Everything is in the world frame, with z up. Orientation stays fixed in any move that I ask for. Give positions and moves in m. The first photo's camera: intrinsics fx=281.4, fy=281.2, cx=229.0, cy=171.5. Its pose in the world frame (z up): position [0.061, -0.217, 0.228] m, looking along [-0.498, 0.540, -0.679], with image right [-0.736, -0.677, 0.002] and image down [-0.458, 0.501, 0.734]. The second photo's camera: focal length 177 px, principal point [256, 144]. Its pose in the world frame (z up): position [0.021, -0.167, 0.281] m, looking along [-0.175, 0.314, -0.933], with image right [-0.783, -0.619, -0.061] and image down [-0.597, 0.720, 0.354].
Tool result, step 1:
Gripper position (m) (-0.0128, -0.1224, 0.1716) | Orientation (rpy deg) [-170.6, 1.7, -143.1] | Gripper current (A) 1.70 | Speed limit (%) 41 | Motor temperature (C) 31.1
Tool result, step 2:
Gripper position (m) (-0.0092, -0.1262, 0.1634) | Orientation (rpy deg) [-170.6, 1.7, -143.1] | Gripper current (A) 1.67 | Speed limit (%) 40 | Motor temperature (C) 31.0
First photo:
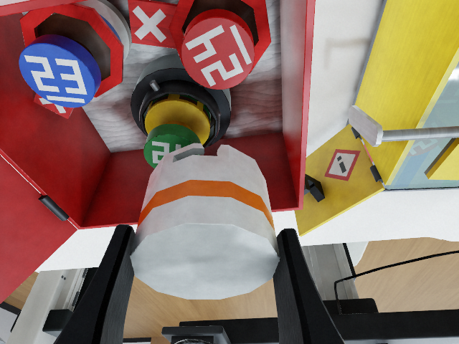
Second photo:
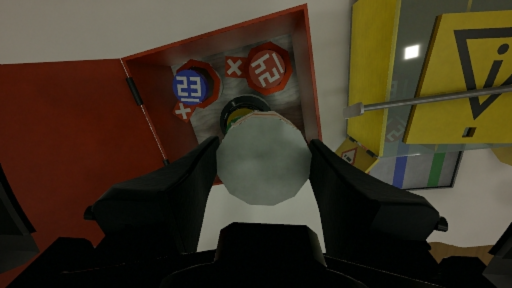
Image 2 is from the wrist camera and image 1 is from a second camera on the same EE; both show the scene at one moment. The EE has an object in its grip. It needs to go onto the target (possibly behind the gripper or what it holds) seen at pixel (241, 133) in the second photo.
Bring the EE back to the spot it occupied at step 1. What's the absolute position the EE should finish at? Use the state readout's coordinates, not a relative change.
(-0.0128, -0.1224, 0.1716)
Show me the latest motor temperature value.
31.0 C
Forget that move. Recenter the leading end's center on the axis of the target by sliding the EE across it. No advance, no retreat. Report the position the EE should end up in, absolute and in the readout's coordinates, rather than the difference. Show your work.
Now at (-0.0092, -0.1262, 0.1634)
Move by (0.0203, 0.0102, 0.0000)
x: -0.0092 + 0.0203 = 0.0111
y: -0.1262 + 0.0102 = -0.1160
z: 0.1634 + 0.0000 = 0.1634
Final answer: (0.0111, -0.1160, 0.1634)
